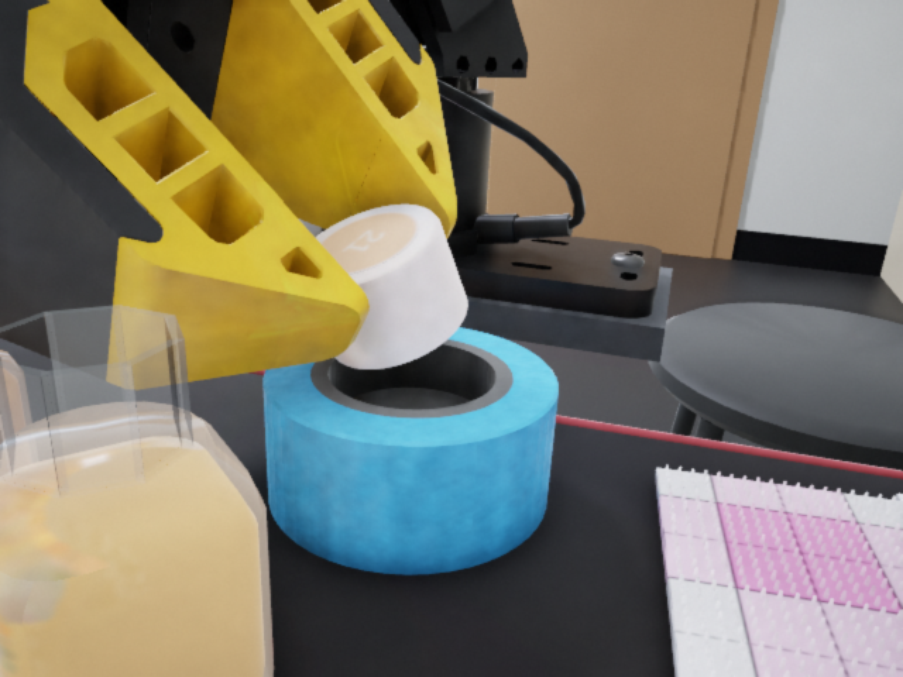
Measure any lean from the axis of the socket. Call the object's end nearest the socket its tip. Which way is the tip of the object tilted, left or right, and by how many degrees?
Right, 20.0 degrees

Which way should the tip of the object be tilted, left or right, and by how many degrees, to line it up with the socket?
Left, 20.0 degrees

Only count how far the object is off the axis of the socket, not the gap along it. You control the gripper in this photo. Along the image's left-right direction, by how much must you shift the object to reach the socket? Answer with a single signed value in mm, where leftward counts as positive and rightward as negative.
-3 mm

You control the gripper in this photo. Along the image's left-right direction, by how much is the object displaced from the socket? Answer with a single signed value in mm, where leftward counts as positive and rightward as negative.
+3 mm

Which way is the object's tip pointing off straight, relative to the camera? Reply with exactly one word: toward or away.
away
